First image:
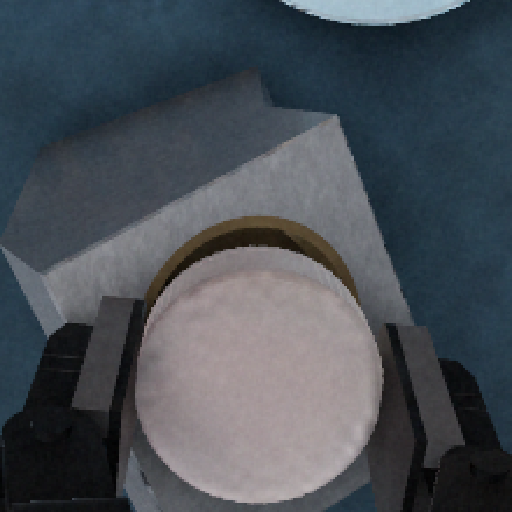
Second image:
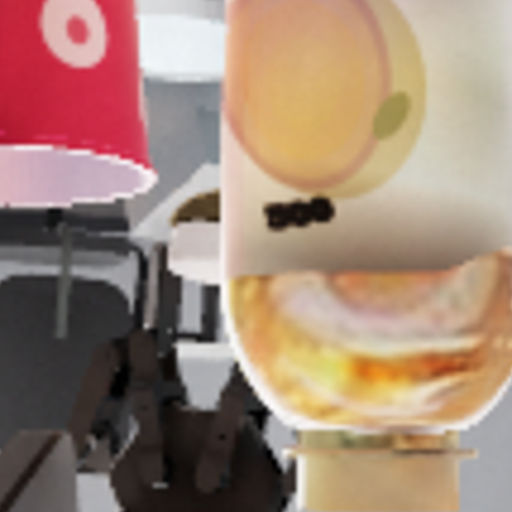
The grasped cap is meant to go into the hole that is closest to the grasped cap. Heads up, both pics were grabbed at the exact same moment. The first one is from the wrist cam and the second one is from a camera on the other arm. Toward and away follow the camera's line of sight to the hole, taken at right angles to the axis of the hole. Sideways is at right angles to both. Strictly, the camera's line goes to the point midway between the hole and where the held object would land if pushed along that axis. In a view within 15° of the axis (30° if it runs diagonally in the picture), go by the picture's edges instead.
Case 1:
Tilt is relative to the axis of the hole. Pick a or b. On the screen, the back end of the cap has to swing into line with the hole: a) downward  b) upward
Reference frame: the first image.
b
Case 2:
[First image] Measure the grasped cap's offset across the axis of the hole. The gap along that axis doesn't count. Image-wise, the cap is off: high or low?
Low
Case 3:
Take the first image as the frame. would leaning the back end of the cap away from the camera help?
yes
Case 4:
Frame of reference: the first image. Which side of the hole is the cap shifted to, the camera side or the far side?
The camera side, 2.6 mm.
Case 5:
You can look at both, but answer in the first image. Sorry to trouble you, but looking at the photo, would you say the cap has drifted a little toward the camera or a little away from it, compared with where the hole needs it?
toward
